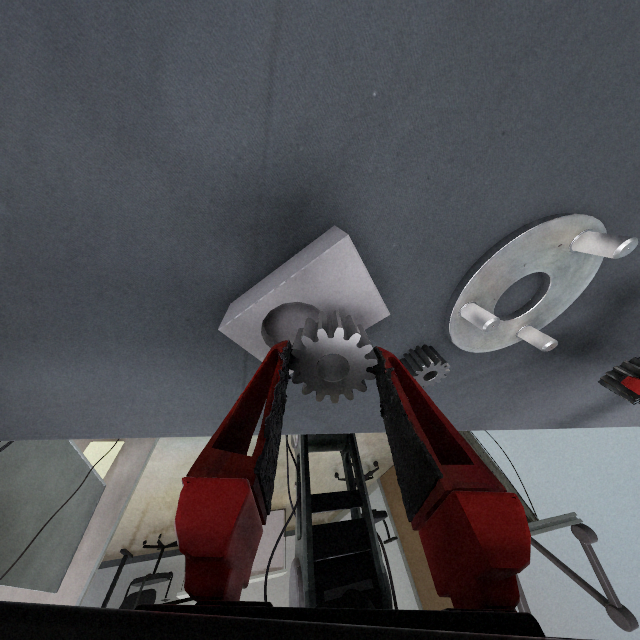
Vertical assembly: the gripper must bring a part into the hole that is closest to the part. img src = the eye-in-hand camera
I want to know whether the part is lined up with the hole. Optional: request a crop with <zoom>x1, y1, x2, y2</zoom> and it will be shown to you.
<zoom>190, 200, 430, 440</zoom>
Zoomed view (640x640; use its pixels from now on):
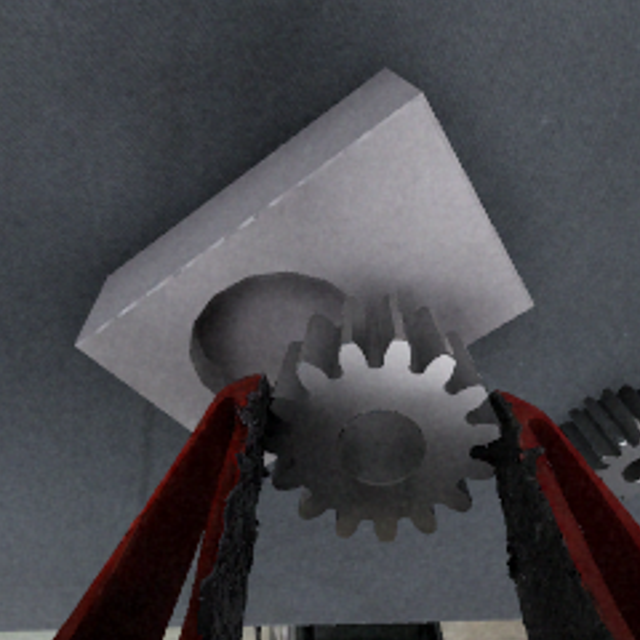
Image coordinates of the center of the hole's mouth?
[281, 350]
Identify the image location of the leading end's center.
[375, 383]
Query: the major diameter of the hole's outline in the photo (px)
180 px
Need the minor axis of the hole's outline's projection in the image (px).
141 px
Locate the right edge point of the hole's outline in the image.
[368, 333]
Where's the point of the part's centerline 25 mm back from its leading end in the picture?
[380, 448]
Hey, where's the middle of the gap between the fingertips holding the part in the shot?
[376, 410]
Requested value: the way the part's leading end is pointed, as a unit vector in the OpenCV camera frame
[0.02, -0.34, 0.94]
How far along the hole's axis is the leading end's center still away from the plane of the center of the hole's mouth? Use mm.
17.8 mm
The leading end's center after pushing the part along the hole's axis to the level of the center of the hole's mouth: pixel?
[361, 337]
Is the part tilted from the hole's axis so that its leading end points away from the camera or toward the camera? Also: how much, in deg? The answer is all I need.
away, 16 degrees
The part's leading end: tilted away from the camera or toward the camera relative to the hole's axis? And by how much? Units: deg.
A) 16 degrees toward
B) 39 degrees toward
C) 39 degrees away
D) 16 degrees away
D
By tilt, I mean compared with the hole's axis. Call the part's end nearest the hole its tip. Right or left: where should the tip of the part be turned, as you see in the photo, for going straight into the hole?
left
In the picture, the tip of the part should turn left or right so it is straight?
left
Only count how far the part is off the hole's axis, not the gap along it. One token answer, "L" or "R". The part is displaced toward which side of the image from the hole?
R
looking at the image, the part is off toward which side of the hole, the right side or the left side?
the right side
